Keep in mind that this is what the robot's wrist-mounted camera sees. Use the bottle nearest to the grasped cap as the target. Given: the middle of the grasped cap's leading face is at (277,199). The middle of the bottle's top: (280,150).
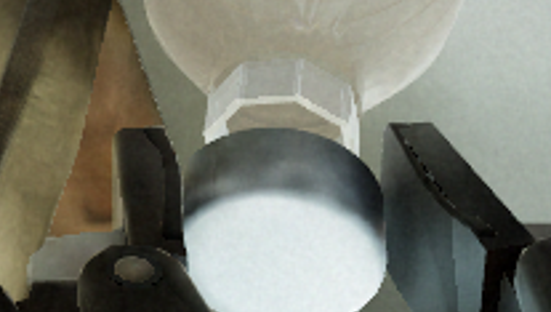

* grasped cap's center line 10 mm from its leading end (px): (275,250)
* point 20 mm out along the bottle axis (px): (273,246)
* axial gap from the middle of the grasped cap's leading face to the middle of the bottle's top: 13.4 mm
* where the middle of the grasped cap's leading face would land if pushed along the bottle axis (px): (282,138)

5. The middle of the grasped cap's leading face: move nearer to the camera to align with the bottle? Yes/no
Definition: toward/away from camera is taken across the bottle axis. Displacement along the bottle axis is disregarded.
no

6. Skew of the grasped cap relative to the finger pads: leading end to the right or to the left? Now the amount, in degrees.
right, 12°

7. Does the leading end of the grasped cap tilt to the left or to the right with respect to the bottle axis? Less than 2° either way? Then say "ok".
ok
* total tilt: 1°
